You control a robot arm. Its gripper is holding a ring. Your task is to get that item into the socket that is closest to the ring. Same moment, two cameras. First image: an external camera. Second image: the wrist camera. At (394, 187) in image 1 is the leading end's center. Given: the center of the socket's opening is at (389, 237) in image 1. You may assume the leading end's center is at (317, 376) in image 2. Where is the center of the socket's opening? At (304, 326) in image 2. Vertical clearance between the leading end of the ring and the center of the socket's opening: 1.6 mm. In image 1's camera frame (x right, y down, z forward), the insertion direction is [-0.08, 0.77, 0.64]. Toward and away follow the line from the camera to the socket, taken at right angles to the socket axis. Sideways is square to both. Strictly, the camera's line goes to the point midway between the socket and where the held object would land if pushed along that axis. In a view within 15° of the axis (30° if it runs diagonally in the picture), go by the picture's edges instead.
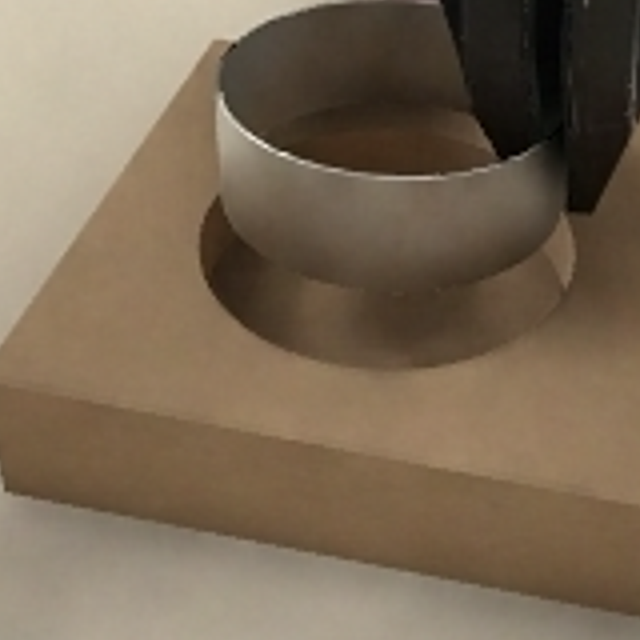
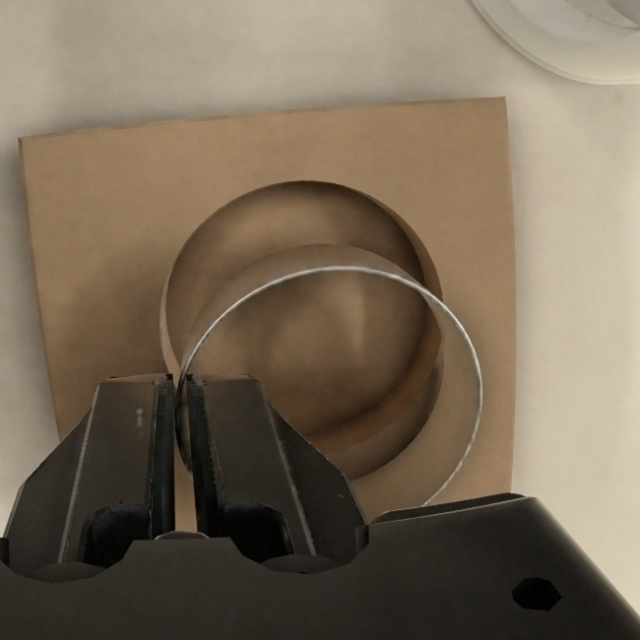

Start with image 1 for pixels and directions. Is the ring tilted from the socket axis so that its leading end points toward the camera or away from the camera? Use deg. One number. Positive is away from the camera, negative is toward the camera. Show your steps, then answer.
If it were straight, the ring would be seen about 52° from end-on
It's seen about 56° from end-on
Its rear end leans 56 - 52 = 4° away from the camera, so its leading end points toward the camera
So: -4
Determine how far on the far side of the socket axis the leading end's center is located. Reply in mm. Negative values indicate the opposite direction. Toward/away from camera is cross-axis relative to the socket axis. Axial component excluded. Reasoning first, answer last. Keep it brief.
Image 1: leading end at (394, 187), socket at (389, 237)
Image 2: leading end at (317, 376), socket at (304, 326)
Let g be the gap along the axis, d the offset away from image 1's camera, and s the offset to the right in image 1
s ≈ 0.5 mm
In image 1 it looks 7.0 mm out along the axis: 0.77 g + 0.64 d = 7.0
In image 2 it looks 9.1 mm out along the axis: 0.27 g + 0.96 d - 0.08 s = 9.1
Solving: g = 1.5 mm, d = 9.1 mm
So: 9.1
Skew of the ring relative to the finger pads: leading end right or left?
left
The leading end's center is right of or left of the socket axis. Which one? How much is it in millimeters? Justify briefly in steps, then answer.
Leading end at (394, 187), socket at (389, 237)
Gap along the axis ≈ 1.6 mm
Pushed straight in, it lands at (394, 196)
Its miss has a component of 3.9 px right
Scale that way ≈ 7.29 px/mm
Offset = 3.9 / 7.29 = 0.5 mm
So: right, 0.5 mm
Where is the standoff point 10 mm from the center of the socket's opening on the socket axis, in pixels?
(391, 178)
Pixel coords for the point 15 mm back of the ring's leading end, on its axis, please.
(397, 93)
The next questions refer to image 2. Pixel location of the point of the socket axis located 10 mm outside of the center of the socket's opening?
(311, 342)
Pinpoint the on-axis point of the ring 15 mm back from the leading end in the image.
(331, 413)
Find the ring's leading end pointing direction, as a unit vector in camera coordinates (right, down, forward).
[-0.05, -0.14, 0.99]
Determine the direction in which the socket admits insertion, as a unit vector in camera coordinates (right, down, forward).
[-0.03, -0.08, 1.00]
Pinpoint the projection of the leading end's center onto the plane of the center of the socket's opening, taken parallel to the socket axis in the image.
(316, 373)
